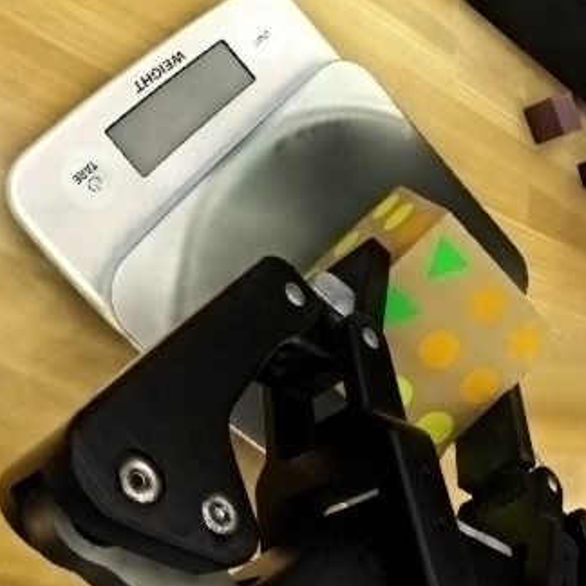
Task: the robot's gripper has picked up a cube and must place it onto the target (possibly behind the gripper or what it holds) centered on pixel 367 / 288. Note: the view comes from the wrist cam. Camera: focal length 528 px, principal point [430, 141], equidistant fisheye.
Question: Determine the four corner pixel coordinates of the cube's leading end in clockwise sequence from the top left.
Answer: [287, 289], [399, 184], [491, 285], [389, 381]

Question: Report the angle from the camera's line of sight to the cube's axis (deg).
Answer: 22°

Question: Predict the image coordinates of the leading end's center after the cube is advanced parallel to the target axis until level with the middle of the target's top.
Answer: [369, 291]

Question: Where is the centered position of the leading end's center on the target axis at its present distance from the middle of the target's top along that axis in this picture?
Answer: [392, 285]

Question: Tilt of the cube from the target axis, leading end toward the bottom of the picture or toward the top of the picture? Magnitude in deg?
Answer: up, 19°

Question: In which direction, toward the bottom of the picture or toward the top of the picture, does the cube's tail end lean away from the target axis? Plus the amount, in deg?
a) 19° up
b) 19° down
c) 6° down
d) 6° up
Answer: b

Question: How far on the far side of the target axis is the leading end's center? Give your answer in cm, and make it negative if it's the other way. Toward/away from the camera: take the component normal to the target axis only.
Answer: 0.05

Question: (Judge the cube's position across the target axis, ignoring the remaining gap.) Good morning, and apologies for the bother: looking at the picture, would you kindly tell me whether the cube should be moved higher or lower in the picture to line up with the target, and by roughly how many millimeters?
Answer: Higher, by 1.3 mm

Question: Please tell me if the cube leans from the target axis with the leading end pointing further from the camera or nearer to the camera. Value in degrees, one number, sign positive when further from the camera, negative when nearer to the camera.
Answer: 24

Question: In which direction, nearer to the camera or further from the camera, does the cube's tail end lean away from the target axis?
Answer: nearer

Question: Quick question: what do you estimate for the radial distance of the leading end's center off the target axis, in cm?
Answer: 0.14 cm

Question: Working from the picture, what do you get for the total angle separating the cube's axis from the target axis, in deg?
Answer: 31°
